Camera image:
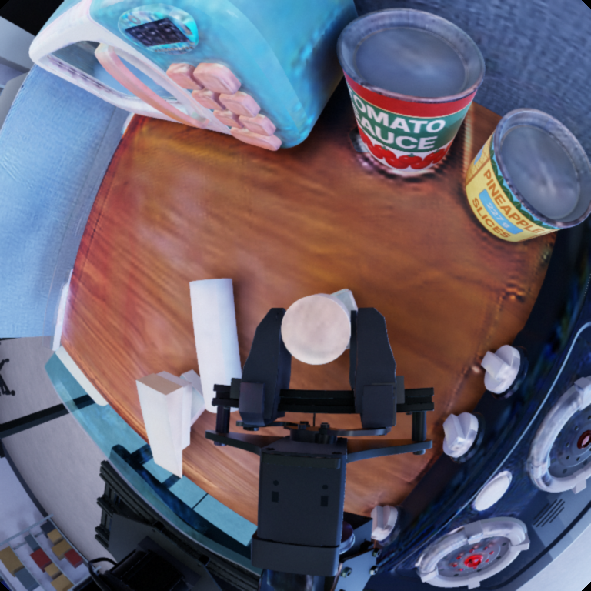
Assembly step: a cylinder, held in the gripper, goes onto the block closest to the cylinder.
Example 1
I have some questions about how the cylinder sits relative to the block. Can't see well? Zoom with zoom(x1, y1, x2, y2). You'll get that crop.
zoom(230, 260, 390, 420)
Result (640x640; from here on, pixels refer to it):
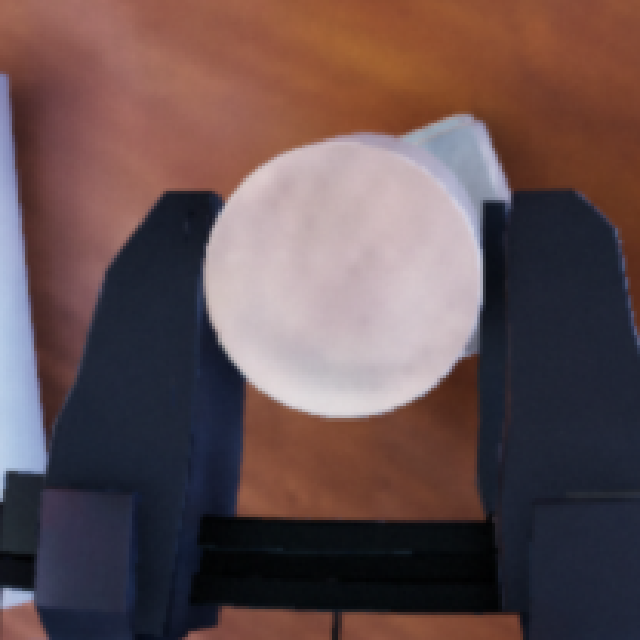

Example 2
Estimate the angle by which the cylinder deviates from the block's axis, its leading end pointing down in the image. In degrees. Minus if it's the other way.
1

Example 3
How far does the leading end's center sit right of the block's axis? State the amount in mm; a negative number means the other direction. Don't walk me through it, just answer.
-4.2

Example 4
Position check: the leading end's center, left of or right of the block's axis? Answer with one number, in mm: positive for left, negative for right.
4.2

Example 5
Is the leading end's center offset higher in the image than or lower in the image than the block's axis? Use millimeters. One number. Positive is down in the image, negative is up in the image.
-2.6

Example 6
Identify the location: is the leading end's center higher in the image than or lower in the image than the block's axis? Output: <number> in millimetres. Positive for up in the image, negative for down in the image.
2.6

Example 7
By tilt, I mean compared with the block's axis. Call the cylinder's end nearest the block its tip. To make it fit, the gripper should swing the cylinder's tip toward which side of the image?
Right

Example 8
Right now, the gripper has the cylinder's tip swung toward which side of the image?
Left
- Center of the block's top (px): (403, 264)
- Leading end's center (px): (366, 247)
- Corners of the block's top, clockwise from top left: (258, 201), (471, 117), (551, 327), (336, 401)
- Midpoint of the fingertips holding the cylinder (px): (354, 198)
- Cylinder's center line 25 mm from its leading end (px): (345, 276)
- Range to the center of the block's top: 15.3 cm
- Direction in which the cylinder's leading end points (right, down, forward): [0.18, -0.03, 0.98]
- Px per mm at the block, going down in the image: 7.4

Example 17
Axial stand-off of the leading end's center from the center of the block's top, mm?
Unclear when looking along the axis: probably 0 to 7 mm. A look from the side would settle it.
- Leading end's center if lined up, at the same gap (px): (397, 268)
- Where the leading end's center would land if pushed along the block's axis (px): (372, 243)
